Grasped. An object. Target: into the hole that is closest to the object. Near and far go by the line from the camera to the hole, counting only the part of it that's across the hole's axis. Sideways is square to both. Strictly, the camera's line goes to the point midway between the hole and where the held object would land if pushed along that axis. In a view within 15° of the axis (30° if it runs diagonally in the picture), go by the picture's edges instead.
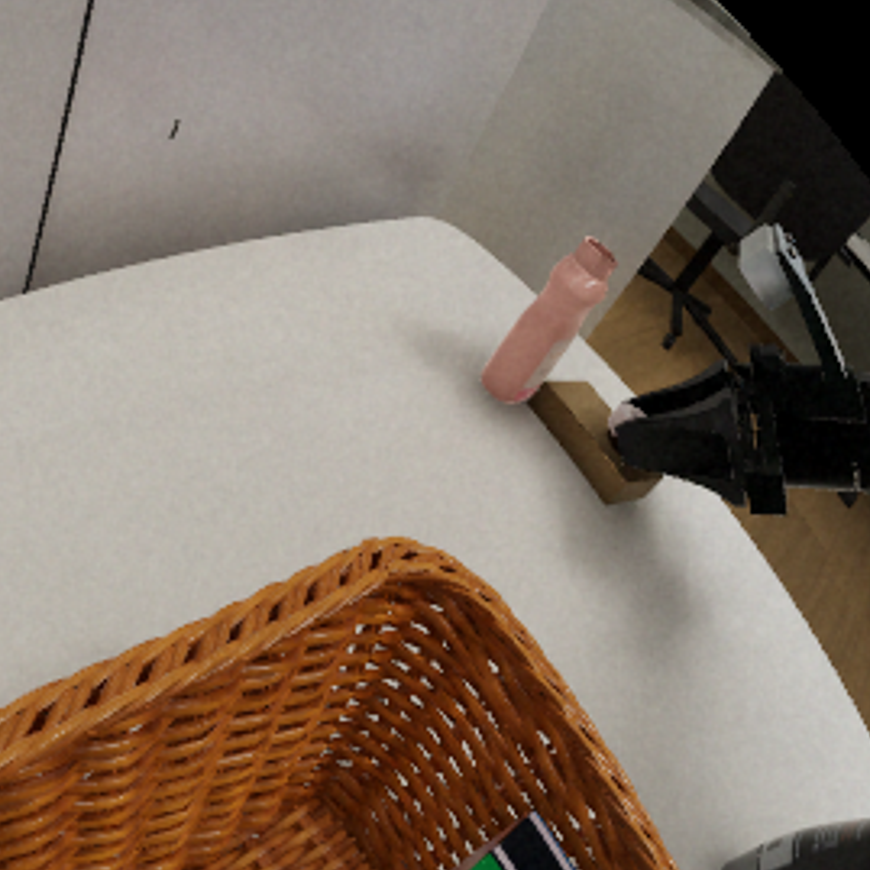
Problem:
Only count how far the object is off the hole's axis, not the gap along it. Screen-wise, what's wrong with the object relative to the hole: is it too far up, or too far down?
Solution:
It's too far up on the screen.
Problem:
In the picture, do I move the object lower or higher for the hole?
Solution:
Move it lower in the picture.
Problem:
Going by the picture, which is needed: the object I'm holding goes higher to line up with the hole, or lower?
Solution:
lower
